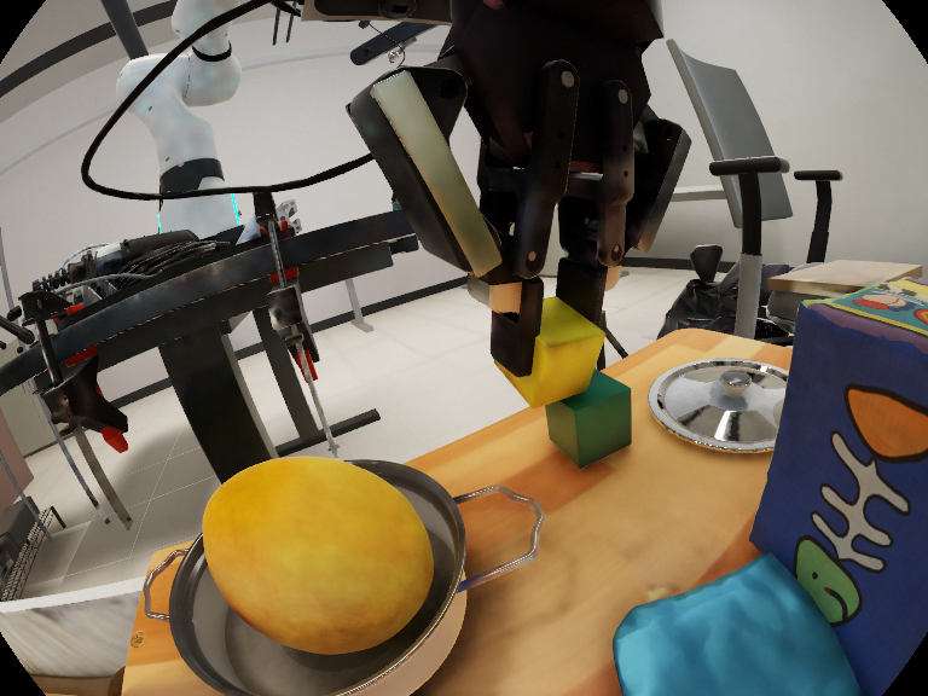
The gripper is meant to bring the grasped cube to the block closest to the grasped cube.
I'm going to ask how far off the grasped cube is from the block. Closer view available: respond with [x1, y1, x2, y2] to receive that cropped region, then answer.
[360, 180, 680, 500]
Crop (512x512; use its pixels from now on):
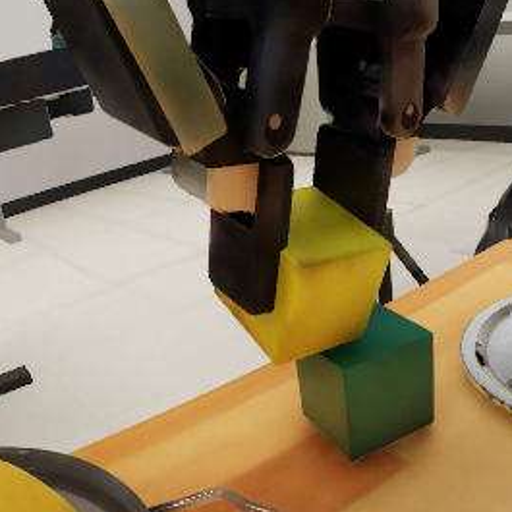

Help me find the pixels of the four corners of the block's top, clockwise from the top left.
(288, 328), (373, 298), (436, 331), (343, 370)

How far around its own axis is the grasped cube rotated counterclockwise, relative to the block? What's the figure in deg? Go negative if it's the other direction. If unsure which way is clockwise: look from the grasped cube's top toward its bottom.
8

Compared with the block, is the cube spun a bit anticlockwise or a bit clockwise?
anticlockwise

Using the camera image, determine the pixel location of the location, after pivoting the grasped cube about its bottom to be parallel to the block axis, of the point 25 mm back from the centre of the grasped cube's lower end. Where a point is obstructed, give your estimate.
(273, 224)

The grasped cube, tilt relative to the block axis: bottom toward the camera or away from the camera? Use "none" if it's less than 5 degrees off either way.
Away

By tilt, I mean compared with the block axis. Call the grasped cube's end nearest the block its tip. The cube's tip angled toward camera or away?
away

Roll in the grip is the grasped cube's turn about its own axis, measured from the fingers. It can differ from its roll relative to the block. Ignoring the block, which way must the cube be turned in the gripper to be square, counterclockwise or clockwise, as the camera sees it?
It must be turned counterclockwise in the gripper.

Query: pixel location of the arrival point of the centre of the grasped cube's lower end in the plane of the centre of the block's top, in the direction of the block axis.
(291, 344)

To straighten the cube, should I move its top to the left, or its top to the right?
Top to the left

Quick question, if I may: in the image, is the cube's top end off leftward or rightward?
It is off 19° rightward.

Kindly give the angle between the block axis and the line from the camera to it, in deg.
63 degrees

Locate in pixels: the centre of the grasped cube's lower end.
(287, 315)

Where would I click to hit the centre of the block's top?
(360, 330)
